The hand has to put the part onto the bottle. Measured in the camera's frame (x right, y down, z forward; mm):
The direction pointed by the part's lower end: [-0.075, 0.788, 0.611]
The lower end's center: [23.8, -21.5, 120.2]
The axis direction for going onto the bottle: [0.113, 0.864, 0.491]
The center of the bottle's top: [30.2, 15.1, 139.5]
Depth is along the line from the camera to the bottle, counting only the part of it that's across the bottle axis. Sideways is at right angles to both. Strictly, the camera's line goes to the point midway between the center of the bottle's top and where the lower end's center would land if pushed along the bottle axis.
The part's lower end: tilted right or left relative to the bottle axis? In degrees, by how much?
12° left

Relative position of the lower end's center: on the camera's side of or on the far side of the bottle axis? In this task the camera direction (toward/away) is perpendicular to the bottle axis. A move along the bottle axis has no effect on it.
far side

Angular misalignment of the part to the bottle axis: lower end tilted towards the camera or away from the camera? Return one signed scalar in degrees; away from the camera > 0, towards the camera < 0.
6

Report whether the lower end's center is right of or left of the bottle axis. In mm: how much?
2 mm left
